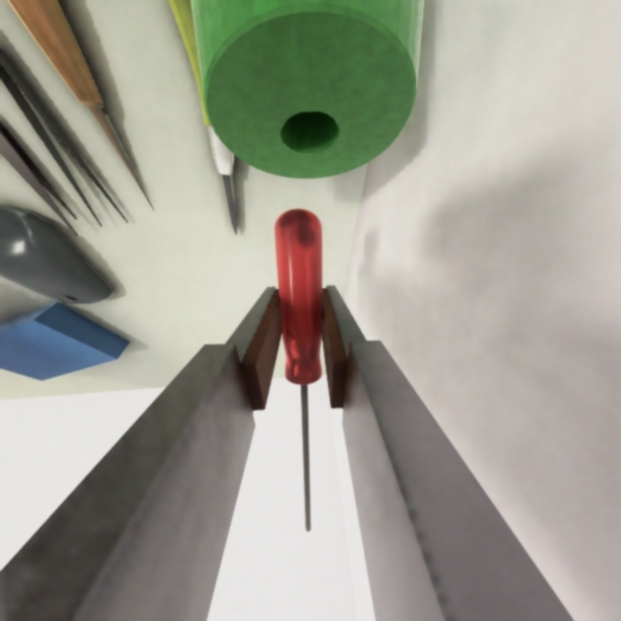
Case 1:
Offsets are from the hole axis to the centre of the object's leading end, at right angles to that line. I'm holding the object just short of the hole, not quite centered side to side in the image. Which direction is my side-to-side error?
Leftward.

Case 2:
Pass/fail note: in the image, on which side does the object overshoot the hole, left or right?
Left

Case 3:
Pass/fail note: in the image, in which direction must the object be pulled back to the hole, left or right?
Right

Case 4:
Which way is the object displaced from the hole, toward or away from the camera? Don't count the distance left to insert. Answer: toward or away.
toward

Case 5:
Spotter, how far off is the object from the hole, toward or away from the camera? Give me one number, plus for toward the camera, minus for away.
+5 mm
